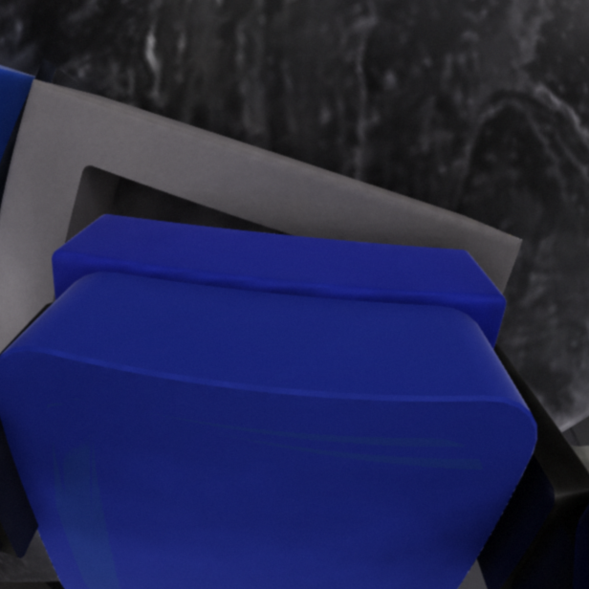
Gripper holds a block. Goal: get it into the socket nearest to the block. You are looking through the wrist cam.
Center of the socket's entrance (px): (193, 367)
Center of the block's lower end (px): (269, 390)
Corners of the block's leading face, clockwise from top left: (99, 212), (471, 249), (400, 501), (123, 472)
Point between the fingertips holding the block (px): (269, 361)
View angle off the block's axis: 38°
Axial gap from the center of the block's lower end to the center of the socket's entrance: 6.6 mm
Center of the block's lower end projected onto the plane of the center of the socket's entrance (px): (271, 375)
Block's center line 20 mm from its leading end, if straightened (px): (262, 450)

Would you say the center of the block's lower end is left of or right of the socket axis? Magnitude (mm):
15.4 mm right

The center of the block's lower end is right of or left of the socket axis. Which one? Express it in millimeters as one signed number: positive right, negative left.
15.4

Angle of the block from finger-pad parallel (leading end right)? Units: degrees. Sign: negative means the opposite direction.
2

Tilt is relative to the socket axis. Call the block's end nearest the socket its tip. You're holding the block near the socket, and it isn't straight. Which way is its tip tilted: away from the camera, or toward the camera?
toward

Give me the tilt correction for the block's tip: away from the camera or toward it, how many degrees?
Away from the camera, 9°

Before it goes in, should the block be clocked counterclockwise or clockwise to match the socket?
clockwise

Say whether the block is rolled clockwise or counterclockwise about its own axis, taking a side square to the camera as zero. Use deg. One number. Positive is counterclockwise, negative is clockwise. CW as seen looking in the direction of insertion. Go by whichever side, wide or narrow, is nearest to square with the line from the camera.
2
